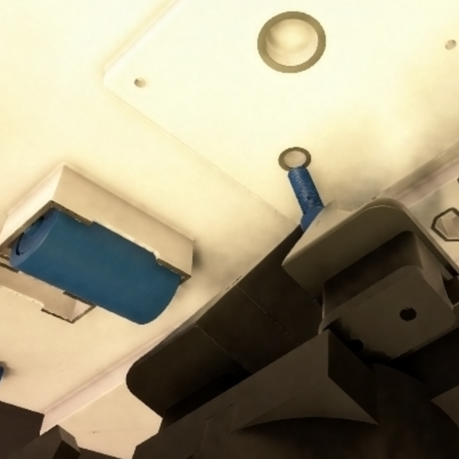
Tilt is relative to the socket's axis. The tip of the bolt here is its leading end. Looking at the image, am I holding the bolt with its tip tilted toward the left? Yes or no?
Yes
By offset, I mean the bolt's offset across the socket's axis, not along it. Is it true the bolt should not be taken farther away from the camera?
Yes
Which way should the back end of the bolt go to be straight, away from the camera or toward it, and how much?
Toward the camera, 13 degrees.
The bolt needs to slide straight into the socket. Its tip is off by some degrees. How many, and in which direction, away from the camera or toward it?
13 degrees, toward the camera.
